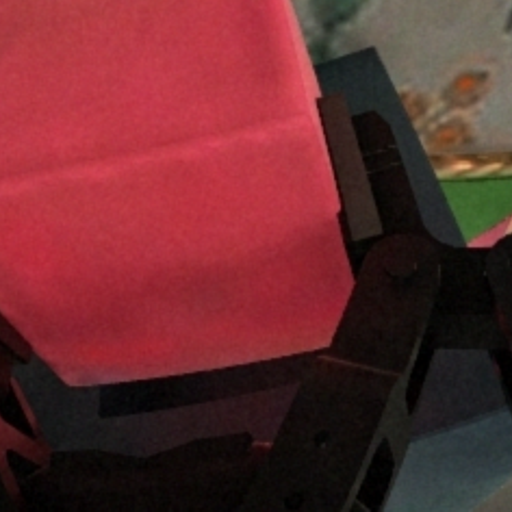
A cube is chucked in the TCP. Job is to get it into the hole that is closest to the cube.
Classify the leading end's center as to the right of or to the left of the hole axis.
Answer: Right

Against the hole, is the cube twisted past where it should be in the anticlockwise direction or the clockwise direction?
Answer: clockwise

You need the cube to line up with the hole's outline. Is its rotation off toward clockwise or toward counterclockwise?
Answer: It's off toward clockwise.

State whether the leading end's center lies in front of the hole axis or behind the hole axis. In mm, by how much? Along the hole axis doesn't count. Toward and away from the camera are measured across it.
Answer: 10.6 mm in front

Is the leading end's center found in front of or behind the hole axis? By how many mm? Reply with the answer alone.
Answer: 10.6 mm in front

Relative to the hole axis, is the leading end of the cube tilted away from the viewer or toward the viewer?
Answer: Away

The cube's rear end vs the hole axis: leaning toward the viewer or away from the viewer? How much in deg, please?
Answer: 2 degrees toward

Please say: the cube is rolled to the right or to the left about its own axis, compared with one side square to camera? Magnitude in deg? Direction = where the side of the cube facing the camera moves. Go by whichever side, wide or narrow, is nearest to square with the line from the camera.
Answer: 17 degrees left

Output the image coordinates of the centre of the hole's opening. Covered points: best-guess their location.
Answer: [220, 292]

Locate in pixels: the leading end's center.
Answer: [214, 248]

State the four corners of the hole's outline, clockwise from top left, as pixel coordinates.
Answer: [110, 232], [320, 175], [369, 363], [98, 418]

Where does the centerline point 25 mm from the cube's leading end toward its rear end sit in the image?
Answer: [184, 185]

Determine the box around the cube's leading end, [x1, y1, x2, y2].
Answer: [69, 122, 384, 389]

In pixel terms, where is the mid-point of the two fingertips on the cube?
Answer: [165, 168]

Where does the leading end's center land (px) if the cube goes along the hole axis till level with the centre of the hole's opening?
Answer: [246, 310]
